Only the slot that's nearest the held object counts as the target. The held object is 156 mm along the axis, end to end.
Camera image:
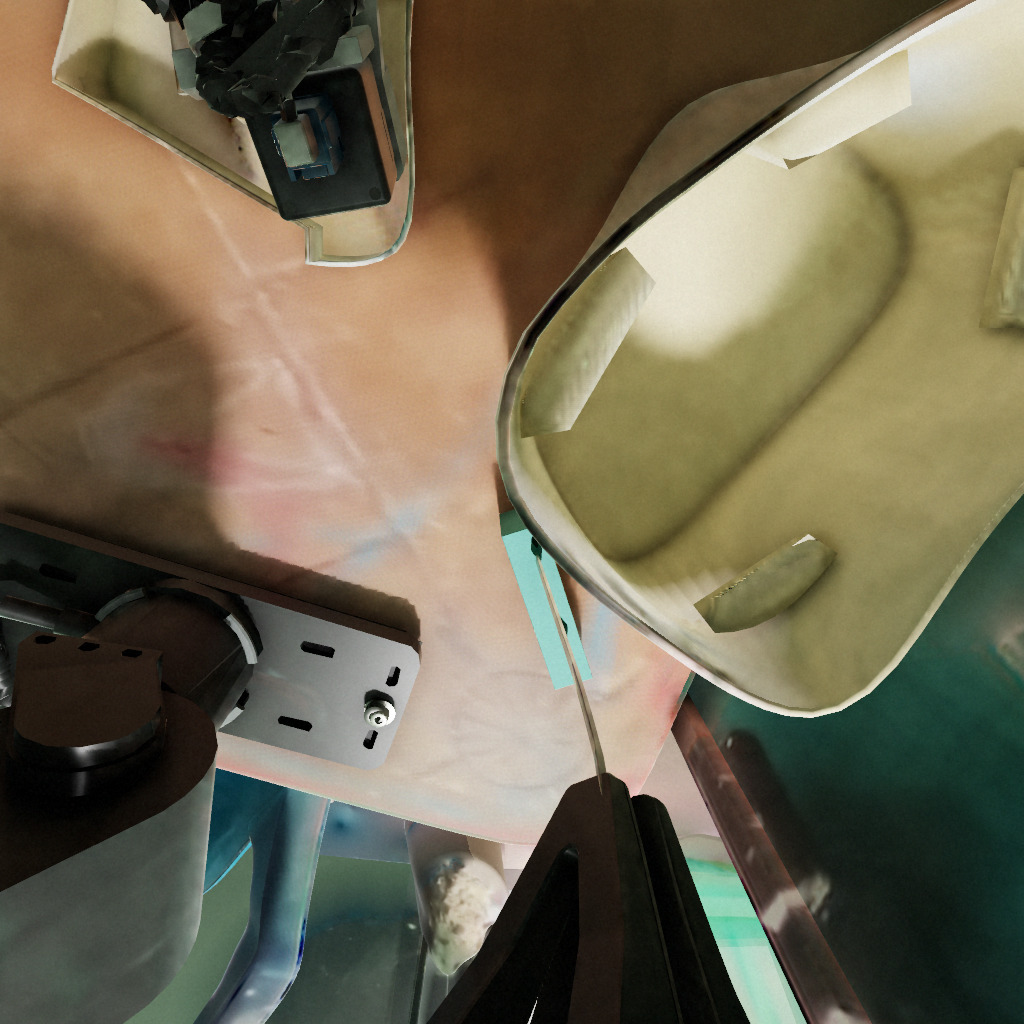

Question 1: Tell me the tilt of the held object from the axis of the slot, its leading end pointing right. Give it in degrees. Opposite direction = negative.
-1

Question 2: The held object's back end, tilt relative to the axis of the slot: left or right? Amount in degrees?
1° right

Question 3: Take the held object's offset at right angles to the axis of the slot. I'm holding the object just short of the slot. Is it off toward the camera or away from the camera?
It's off away from the camera.

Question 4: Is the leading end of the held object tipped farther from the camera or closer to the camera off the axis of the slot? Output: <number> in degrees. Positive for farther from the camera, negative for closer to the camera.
1

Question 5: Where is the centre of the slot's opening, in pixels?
x=536, y=549

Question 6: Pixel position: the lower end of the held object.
x=538, y=561

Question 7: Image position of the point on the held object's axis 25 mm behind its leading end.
x=544, y=584

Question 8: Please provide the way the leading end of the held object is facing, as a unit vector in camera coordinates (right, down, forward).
[-0.06, -0.26, 0.96]

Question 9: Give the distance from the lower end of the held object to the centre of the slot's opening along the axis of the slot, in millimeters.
1.0

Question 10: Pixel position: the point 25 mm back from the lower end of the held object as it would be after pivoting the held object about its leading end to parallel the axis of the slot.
x=544, y=585

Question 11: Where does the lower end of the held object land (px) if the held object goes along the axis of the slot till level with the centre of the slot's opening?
x=537, y=560

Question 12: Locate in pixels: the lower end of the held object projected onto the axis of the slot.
x=536, y=549
